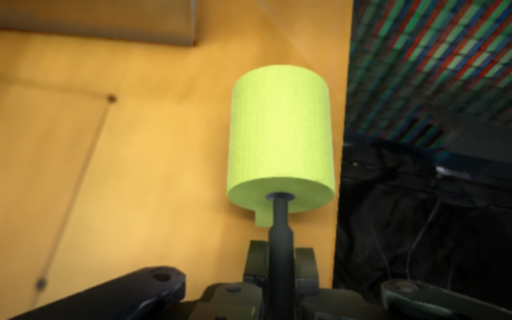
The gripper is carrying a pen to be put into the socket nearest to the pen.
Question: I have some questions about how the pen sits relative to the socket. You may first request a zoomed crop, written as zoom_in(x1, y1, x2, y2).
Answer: zoom_in(230, 170, 350, 290)
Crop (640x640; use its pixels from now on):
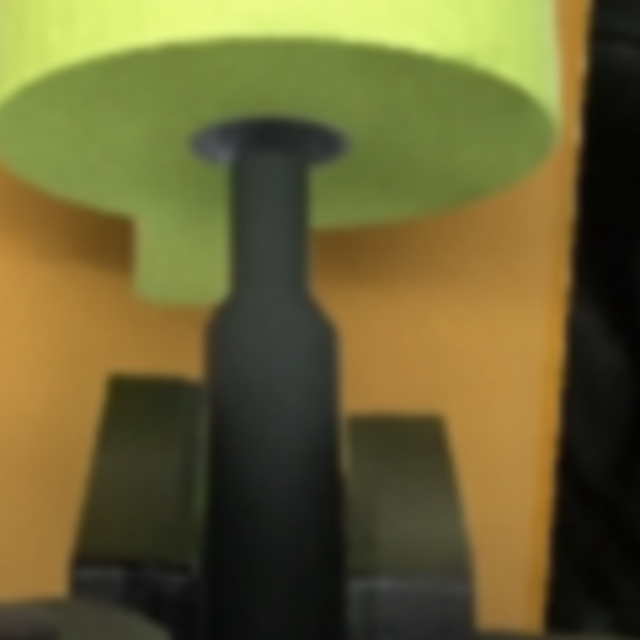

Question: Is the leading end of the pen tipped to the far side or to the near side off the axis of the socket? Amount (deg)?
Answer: Far side, 1°
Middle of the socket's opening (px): (269, 145)
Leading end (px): (268, 165)
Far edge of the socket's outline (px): (269, 169)
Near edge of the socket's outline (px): (269, 118)
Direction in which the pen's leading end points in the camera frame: [0.02, -0.90, 0.44]
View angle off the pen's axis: 70°
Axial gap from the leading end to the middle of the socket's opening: 2.3 mm
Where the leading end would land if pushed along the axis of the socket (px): (268, 135)
